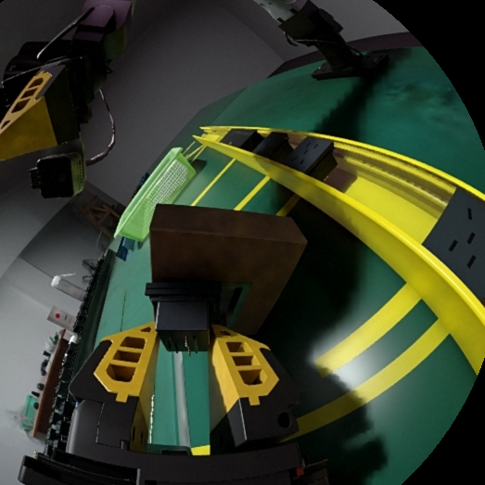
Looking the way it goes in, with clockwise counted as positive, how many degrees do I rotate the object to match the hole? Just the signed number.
+10
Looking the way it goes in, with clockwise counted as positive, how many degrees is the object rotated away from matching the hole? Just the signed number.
-10
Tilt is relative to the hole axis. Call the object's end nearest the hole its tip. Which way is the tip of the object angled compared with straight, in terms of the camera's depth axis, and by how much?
Toward the camera, 7°
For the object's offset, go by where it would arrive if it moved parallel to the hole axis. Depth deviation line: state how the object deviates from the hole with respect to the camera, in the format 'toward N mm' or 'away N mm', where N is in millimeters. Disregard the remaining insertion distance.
toward 12.8 mm
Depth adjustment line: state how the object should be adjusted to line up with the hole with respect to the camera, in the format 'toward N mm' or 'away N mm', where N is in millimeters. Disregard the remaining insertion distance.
away 12.8 mm
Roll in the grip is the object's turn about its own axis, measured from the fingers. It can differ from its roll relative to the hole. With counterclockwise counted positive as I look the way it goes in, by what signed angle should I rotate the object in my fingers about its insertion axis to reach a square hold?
-10°
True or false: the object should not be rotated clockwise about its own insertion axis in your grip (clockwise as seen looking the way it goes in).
False
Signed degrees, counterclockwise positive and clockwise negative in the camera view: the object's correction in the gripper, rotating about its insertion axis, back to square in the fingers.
-10°
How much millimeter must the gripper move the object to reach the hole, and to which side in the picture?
11.0 mm to the right
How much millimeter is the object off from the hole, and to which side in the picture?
11.0 mm to the left
